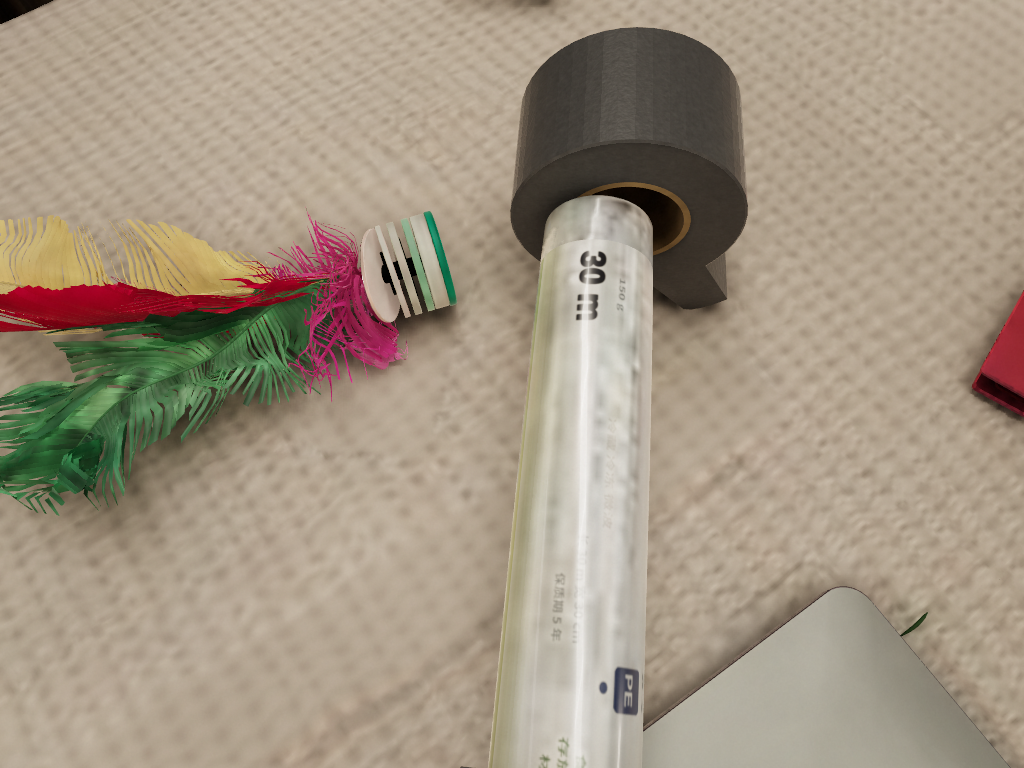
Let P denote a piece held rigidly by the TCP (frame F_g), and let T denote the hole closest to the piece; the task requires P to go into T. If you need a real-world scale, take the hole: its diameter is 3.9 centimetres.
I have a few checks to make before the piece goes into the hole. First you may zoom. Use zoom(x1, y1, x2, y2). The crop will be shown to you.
zoom(320, 130, 850, 660)
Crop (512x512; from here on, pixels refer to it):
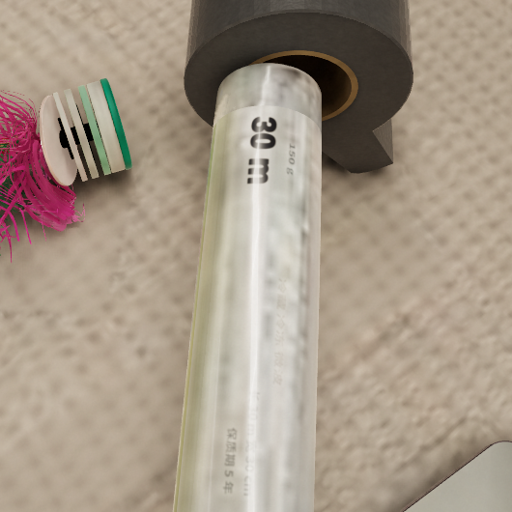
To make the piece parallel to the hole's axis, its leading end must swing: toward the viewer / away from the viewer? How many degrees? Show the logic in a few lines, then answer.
Leading end at x=269, y=94
50 mm back along its center line: x=261, y=219
If it were straight, that would be at x=264, y=219
The difference has a component of 0.2 px toward the viewer
At about 1.35 px/mm, that's 0.2 / 1.35 = 0.1 mm
Its tail end leans asin(0.1 / 50) = 0° that way
So: 0 degrees
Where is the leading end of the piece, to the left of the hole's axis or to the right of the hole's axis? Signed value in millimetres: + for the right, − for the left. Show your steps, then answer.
Leading end at x=269, y=94, hole at x=295, y=90
Gap along the axis ≈ 1.6 mm
Pushed straight in, it lands at x=269, y=90
Its miss has a component of 26.2 px to the left
Scale that way ≈ 2.82 px/mm
Offset = 26.2 / 2.82 = 9.3 mm
So: -9.3
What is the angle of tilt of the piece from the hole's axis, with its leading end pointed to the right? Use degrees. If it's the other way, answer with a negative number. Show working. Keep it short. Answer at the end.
Leading end at x=269, y=94
50 mm back along its center line: x=261, y=219
If it were straight, that would be at x=264, y=219
The difference has a component of 2.9 px to the left
At about 3.06 px/mm, that's 2.9 / 3.06 = 0.9 mm
Its tail end leans asin(0.9 / 50) = 1° that way, so its leading end points to the right
So: 1
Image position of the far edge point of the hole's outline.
x=293, y=121
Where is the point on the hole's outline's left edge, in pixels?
x=240, y=90
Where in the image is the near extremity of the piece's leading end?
x=269, y=60
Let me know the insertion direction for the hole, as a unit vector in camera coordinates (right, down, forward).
[0.08, -0.91, 0.40]
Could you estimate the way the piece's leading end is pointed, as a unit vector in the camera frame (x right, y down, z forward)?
[0.10, -0.91, 0.40]
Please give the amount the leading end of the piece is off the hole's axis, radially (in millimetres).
9.3 mm
